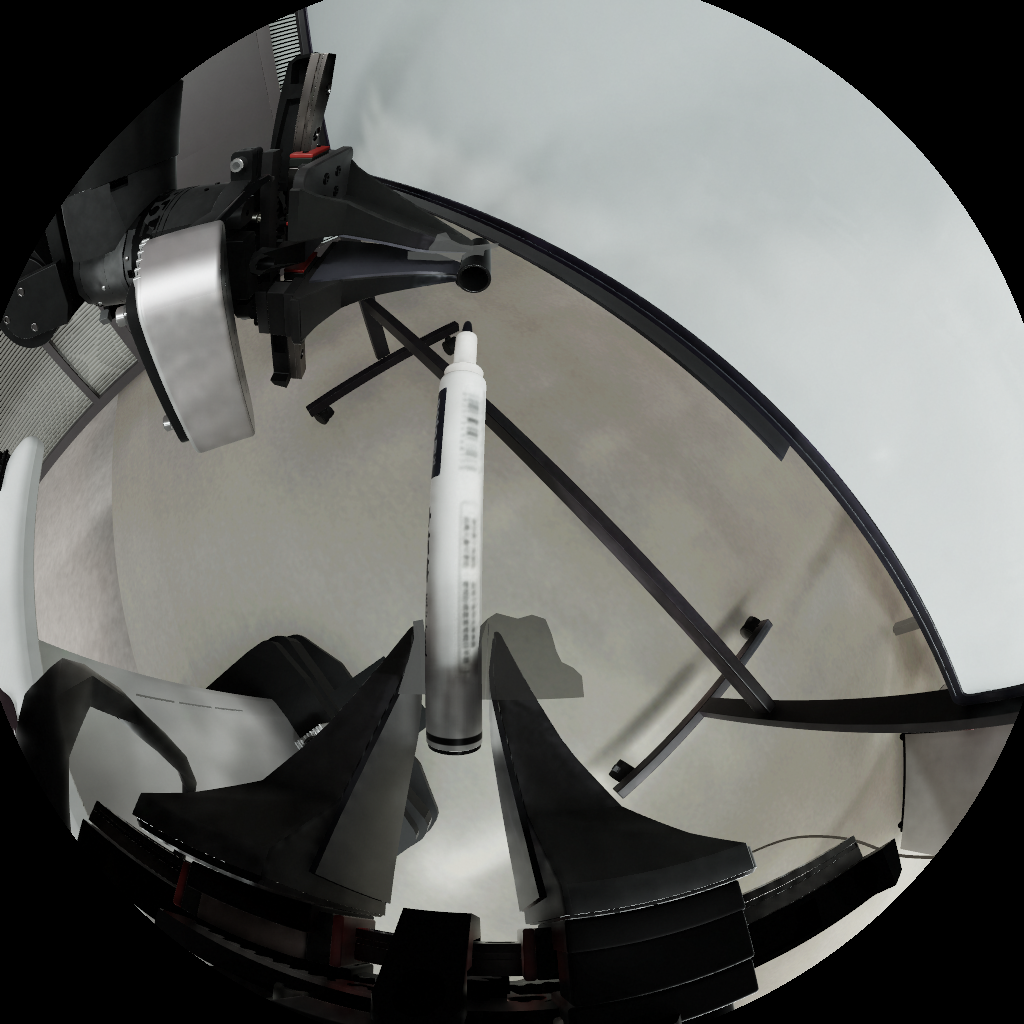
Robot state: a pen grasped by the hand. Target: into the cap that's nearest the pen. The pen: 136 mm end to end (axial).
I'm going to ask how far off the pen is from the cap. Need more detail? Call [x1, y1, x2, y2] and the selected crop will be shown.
[420, 240, 570, 390]
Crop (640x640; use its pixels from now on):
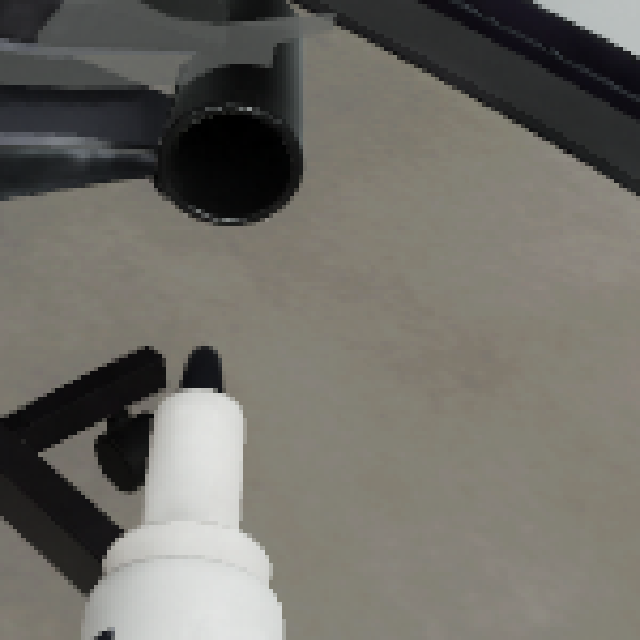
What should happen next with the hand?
Swing the pen's rear end 15° nearer to the camera, pivoting on its leading end. Move the pen 1.6 mm nearer to the camera. Then push it straight in.
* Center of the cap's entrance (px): (229, 167)
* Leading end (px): (205, 348)
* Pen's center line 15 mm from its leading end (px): (193, 487)
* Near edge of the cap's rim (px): (237, 115)
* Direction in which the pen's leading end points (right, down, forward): [0.00, -0.98, 0.22]
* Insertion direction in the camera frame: [-0.01, -0.89, 0.46]
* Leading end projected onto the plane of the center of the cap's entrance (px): (229, 181)
